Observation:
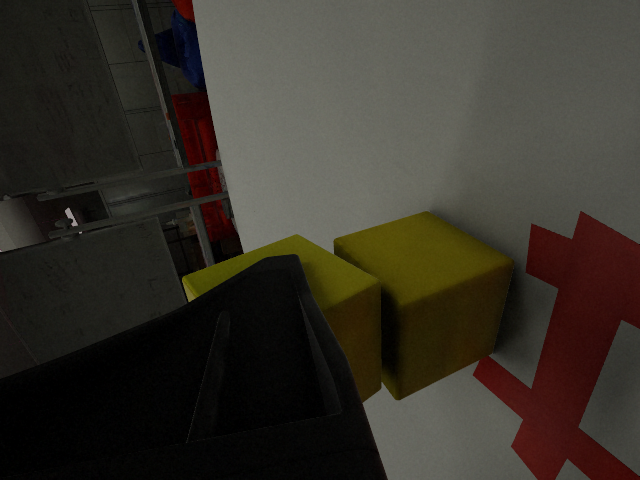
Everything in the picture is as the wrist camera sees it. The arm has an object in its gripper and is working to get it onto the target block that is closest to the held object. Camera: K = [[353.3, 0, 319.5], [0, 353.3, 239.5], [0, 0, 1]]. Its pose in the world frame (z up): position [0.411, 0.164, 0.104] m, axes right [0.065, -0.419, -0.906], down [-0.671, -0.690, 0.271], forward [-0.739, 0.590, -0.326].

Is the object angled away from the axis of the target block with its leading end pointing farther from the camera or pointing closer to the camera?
Farther

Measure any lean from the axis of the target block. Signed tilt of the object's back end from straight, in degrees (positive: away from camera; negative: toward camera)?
-10°

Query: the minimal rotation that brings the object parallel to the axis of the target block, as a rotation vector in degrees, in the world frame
[-10, -6, 0]

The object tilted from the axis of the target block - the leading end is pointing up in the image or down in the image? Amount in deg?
Up, 7°

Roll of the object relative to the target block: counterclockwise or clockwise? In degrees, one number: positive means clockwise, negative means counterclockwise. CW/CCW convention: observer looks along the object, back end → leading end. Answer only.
-4

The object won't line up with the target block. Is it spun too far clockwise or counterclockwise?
It's spun 4° too far counterclockwise.

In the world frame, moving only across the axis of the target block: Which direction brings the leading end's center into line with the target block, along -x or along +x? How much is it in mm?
-x, 3.6 mm

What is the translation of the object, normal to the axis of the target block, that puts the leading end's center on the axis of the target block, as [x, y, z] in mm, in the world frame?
[-3.6, -6.0, 0.0]

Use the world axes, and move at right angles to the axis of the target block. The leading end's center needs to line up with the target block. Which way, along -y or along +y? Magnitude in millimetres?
-y, 6.0 mm

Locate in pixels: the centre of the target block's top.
[362, 316]

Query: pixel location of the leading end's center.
[338, 306]

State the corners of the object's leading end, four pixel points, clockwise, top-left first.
[297, 232], [382, 279], [383, 389], [308, 324]

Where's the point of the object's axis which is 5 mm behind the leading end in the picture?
[328, 312]

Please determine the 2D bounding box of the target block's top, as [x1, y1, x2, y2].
[331, 237, 401, 403]

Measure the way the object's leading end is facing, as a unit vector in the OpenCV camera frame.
[0.80, -0.32, 0.50]

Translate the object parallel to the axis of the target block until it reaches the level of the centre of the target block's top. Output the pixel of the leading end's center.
[356, 299]

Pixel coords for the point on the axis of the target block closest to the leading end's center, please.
[343, 323]
